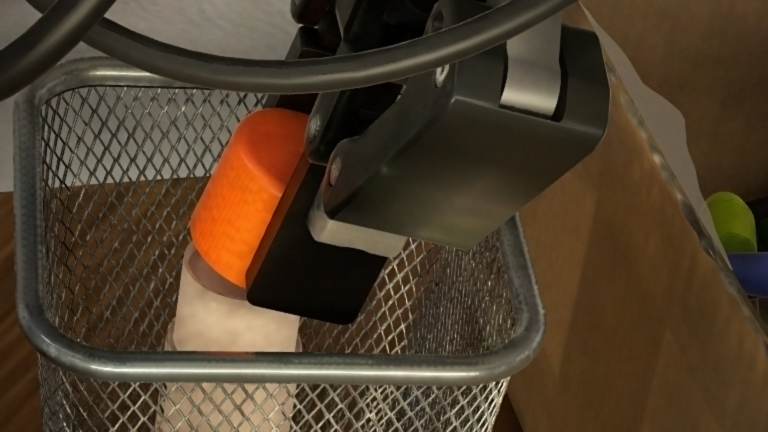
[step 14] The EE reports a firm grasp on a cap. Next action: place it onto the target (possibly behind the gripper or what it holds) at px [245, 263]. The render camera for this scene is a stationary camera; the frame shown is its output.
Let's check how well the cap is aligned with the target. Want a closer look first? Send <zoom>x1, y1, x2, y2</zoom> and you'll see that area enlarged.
<zoom>140, 120, 390, 370</zoom>
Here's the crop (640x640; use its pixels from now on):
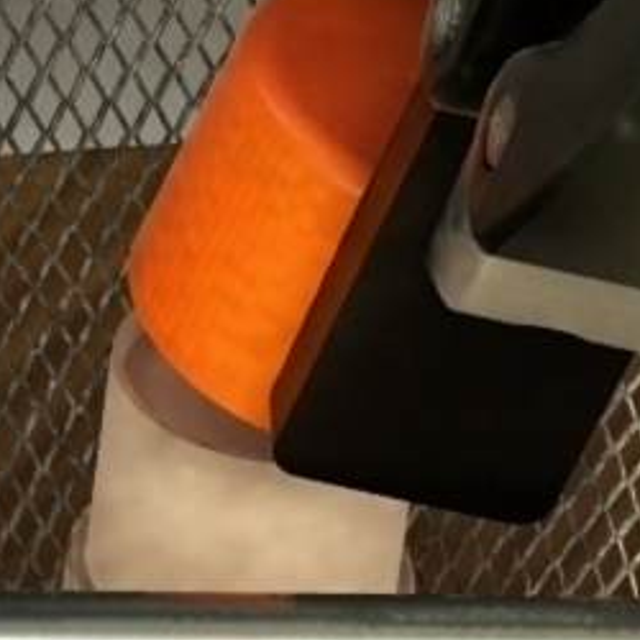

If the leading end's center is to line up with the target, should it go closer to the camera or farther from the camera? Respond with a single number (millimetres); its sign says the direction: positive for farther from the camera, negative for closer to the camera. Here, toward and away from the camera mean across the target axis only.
1.3

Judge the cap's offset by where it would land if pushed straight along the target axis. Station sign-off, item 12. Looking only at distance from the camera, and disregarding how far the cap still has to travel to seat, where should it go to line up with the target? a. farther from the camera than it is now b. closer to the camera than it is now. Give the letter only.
a

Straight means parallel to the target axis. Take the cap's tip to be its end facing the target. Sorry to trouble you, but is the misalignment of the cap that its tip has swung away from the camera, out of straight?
Yes

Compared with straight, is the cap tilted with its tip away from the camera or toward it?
It's tilted with its tip away from the camera.

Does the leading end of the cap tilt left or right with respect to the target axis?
Left

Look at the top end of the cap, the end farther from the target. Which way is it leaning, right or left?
Right
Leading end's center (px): (300, 322)
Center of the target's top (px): (269, 366)
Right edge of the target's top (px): (427, 387)
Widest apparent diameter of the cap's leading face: 369 px
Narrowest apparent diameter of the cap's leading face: 225 px
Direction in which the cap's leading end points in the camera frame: [-0.39, 0.71, 0.59]
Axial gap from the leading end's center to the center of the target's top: 5.4 mm
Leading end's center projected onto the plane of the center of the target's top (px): (292, 379)
